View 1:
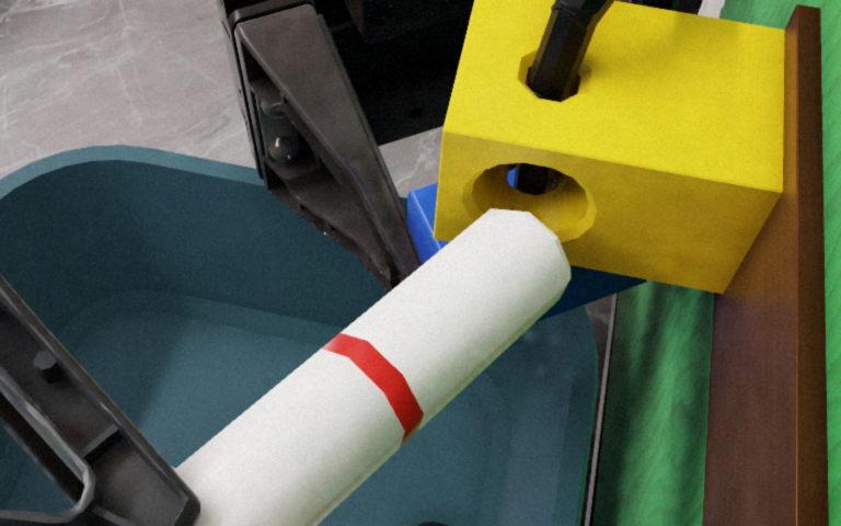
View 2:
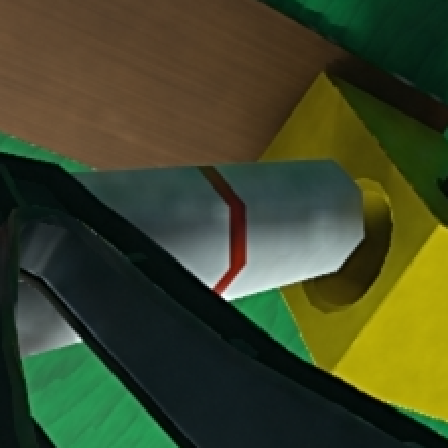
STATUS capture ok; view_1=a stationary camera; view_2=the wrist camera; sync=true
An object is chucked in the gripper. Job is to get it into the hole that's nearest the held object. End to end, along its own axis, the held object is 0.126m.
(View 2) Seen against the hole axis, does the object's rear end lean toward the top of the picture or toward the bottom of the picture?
down

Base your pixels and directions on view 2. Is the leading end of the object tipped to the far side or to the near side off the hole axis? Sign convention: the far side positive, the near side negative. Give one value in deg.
+29

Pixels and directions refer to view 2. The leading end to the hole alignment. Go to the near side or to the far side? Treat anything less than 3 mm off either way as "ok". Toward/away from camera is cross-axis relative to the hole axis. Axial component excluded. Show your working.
View 2: leading end at (320, 213), hole at (346, 243)
View 1: leading end at (532, 247), hole at (528, 205)
Let g be the gap along the axis, d the offset away from view 2's camera, and s the offset downward in view 2
s ≈ -3.0 mm
In view 2 it looks 5.9 mm out along the axis: 0.79 g + 0.61 d + 0.01 s = 5.9
In view 1 it looks 1.9 mm across the axis (right is positive): 0.93 d - 0.37 s = 1.9
Solving: g = 6.9 mm, d = 0.8 mm
Answer: ok
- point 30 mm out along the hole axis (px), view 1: (500, 358)
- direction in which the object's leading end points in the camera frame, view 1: [0.69, -0.57, 0.45]
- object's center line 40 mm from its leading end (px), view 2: (176, 236)
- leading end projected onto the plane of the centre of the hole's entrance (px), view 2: (349, 225)
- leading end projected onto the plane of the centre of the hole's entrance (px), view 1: (538, 216)

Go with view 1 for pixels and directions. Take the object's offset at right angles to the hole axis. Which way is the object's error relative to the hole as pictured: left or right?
Right

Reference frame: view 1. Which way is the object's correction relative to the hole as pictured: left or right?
Left
